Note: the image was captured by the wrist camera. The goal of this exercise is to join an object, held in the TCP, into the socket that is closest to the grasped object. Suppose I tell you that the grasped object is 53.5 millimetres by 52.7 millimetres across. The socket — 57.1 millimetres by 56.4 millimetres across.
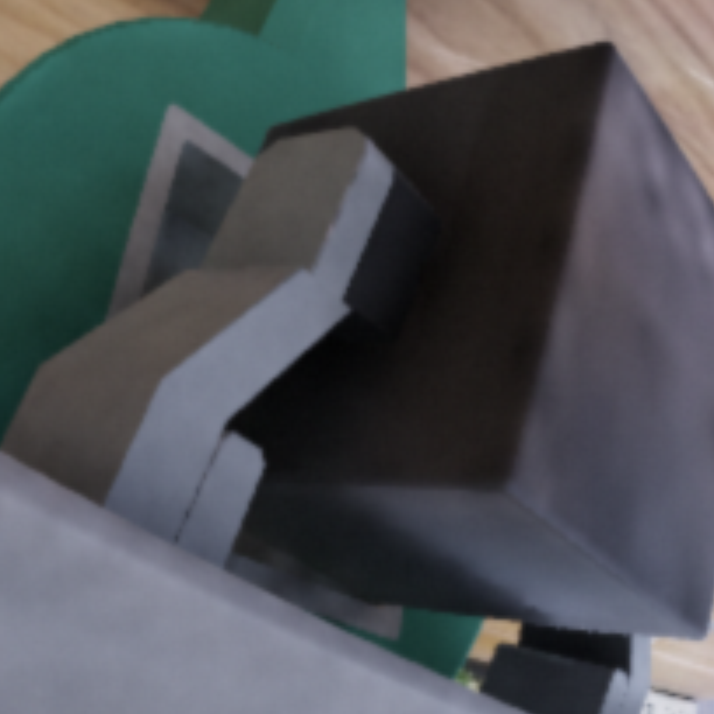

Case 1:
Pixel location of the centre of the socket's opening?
(285, 380)

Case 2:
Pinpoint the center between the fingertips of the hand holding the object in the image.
(509, 314)

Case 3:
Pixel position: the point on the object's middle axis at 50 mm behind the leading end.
(633, 361)

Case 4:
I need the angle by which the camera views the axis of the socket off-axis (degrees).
45°

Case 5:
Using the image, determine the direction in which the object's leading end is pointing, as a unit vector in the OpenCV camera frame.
[-0.77, 0.06, 0.64]

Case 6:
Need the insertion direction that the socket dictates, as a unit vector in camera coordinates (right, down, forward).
[-0.75, 0.23, 0.62]

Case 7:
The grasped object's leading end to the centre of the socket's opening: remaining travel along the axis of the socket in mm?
8.3 mm

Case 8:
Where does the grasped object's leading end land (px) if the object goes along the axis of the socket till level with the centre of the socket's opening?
(284, 386)

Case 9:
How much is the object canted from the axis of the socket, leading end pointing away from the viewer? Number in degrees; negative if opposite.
+2

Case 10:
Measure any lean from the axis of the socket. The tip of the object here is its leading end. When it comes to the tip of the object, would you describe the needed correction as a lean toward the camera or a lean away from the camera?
Toward

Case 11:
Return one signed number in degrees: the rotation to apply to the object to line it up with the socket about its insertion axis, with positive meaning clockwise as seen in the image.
-4

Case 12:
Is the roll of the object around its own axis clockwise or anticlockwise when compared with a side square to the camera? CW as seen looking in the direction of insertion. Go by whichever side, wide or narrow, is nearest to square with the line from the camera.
Clockwise

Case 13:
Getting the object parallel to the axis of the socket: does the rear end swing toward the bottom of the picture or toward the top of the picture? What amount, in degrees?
Up, 10°

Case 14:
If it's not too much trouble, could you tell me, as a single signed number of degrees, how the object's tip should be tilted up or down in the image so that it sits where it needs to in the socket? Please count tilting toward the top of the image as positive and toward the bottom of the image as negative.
-10°
